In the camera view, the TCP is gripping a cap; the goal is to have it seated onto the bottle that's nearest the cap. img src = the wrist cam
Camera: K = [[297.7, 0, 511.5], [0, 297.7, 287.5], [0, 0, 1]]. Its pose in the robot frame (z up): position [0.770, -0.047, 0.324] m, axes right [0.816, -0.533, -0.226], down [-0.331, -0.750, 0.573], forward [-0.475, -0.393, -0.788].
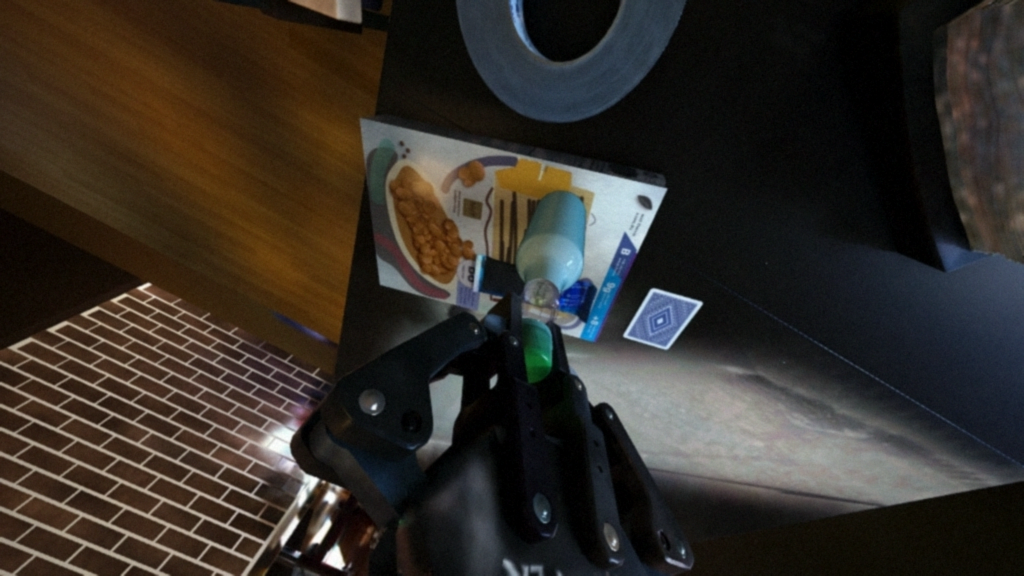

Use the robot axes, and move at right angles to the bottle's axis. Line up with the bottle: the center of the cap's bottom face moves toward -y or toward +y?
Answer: -y
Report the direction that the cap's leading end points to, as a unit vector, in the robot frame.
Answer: [-0.12, 0.09, -0.99]
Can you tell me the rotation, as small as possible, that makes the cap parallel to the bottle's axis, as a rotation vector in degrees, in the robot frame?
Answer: [-5, -7, 0]
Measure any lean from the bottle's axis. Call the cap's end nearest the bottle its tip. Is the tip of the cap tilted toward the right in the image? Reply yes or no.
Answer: no
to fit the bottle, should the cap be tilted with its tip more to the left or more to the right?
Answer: right
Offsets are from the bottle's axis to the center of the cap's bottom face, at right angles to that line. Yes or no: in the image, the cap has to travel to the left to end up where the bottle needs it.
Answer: No
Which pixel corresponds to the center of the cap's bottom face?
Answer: (526, 336)
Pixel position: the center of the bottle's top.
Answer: (532, 328)
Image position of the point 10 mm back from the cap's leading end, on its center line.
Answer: (525, 350)
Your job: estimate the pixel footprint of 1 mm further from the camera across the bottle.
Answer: 1.4
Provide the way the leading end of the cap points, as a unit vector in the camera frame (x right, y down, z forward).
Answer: [0.08, -0.59, 0.80]
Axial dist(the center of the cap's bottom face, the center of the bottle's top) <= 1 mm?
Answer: No
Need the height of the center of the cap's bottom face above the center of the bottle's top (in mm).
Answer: 6 mm
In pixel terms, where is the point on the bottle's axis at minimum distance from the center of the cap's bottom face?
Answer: (530, 337)
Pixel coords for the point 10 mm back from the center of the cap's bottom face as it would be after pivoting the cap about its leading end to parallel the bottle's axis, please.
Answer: (522, 350)
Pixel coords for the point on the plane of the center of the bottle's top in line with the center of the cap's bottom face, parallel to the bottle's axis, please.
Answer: (528, 327)
